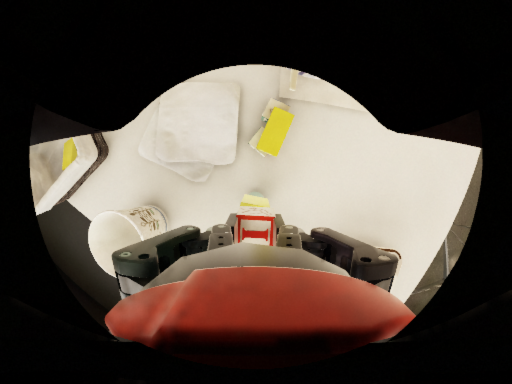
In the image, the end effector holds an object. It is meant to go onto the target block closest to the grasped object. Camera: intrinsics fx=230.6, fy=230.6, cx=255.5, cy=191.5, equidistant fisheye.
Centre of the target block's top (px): (252, 219)
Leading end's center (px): (256, 223)
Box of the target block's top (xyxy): [235, 201, 270, 236]
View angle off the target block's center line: 14 degrees
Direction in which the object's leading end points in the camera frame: [0.03, -0.16, 0.99]
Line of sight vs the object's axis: 17 degrees

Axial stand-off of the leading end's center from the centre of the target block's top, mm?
Hard to tell when looking along the axis: roughly 5 to 29 mm. A side view would settle it.
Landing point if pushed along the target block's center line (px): (256, 217)
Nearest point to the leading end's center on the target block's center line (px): (252, 224)
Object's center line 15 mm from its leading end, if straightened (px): (256, 227)

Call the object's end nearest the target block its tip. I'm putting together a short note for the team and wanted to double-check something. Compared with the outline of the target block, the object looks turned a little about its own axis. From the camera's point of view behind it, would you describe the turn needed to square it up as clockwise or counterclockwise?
Clockwise

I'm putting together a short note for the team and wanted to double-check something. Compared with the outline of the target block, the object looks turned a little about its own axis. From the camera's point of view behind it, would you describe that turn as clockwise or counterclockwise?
Counterclockwise

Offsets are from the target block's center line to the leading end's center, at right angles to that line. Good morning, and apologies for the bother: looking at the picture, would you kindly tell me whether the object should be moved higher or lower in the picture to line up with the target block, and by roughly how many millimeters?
Lower, by 2 mm

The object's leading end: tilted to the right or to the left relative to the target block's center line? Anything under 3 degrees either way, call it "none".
none

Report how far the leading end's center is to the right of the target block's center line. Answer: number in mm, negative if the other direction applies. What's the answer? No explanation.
3

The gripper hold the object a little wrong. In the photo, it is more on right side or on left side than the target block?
Right side
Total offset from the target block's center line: 4 mm
